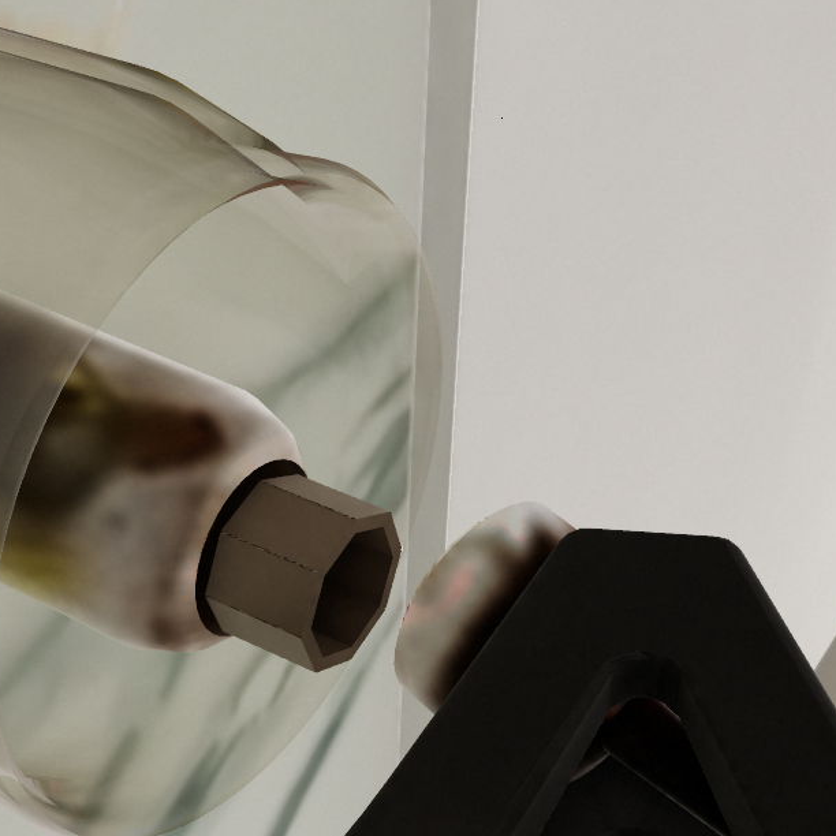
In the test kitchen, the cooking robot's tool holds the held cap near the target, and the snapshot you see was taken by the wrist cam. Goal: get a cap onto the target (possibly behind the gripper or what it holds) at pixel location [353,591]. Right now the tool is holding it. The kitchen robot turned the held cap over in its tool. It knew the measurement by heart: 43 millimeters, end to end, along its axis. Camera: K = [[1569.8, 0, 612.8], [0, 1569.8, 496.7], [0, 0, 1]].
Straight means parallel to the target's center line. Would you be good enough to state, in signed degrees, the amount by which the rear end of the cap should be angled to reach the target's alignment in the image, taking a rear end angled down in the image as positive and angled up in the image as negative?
-15°
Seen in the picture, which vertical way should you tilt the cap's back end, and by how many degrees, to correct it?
Up, 15°
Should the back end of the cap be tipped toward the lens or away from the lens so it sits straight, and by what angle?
Away from the lens, 6°
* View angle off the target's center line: 64°
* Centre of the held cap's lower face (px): (469, 591)
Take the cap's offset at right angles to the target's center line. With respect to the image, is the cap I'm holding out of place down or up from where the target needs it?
up
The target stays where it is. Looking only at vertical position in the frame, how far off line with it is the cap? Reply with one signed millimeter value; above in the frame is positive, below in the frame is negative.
+4.0 mm
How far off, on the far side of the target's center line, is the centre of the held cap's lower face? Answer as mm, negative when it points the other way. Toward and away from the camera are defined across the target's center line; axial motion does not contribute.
0.5
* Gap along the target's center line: 10.1 mm
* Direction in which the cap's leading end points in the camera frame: [-0.73, -0.54, 0.42]
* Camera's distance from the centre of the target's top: 14.4 cm
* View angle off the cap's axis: 63°
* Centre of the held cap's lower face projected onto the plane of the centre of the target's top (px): (373, 551)
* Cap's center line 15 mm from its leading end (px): (592, 691)
